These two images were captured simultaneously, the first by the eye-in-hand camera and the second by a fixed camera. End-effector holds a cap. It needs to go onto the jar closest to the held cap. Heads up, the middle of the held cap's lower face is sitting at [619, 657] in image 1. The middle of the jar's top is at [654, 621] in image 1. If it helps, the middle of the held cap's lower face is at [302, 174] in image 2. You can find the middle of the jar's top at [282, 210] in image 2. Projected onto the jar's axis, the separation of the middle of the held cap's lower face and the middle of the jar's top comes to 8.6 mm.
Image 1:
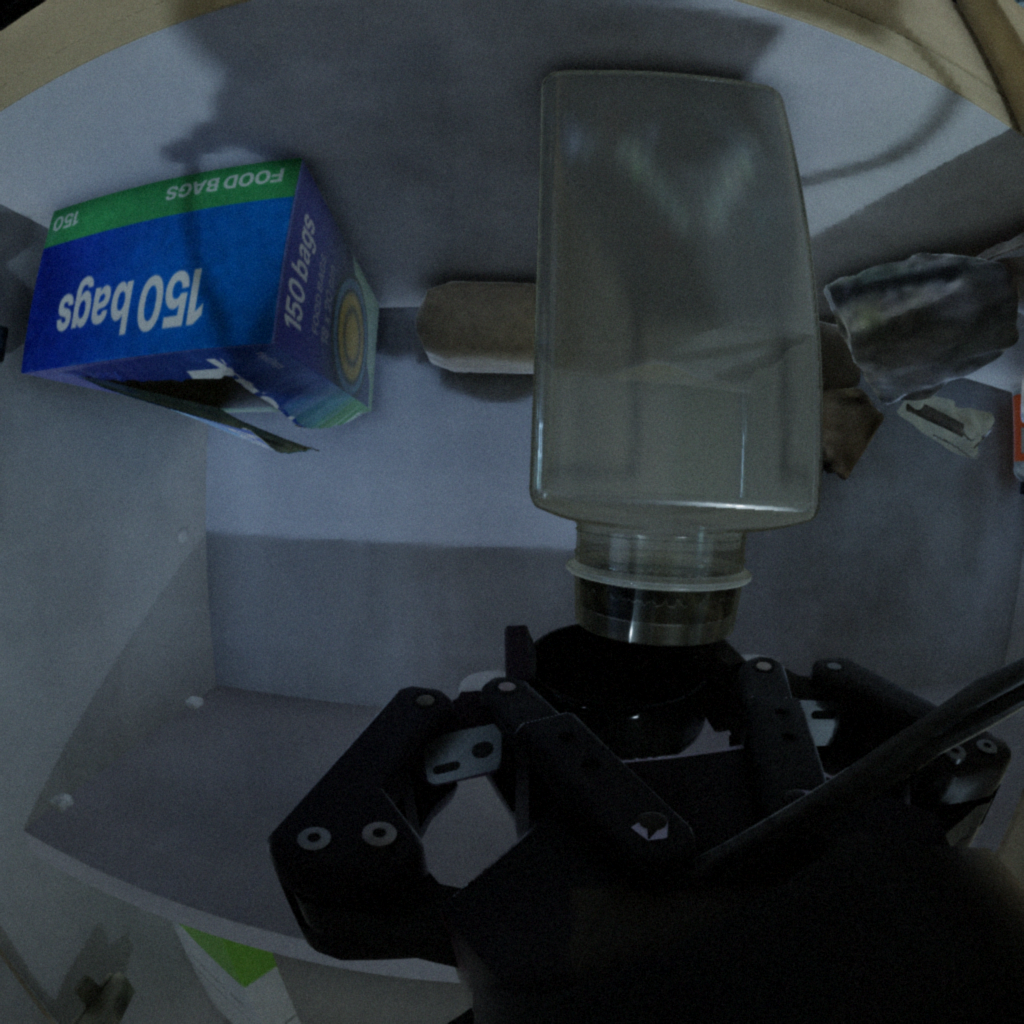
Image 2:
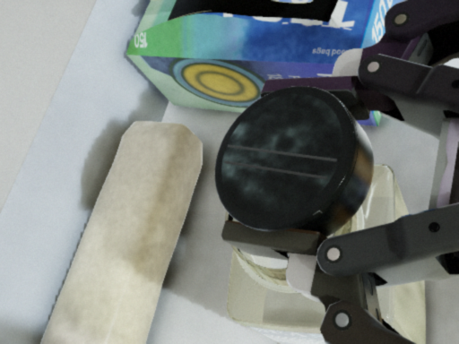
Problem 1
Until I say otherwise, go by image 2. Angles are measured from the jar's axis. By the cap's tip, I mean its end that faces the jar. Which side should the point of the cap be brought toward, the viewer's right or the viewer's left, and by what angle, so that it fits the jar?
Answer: The viewer's left, 9°
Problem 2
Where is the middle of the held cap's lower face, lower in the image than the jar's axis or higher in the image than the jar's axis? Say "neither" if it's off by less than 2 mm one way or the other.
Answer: Higher
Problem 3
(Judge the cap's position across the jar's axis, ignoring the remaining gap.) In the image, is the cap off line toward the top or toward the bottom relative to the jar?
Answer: Toward the top
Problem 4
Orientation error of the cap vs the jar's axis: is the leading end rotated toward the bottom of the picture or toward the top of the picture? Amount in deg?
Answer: 0°
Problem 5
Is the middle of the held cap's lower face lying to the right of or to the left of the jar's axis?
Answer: Right
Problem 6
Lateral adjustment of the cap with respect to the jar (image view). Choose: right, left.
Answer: Left
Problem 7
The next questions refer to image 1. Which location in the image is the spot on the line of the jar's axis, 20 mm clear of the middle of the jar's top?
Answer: [648, 683]
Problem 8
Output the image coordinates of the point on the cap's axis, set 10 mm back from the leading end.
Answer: [617, 687]
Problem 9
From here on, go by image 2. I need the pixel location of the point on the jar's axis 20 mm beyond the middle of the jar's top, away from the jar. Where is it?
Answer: [264, 189]
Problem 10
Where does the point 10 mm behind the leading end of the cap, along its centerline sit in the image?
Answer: [290, 164]
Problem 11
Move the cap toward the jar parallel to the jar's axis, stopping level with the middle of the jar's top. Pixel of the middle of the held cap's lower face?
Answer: [309, 184]
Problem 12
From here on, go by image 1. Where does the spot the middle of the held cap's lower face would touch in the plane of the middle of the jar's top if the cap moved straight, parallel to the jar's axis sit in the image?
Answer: [622, 629]
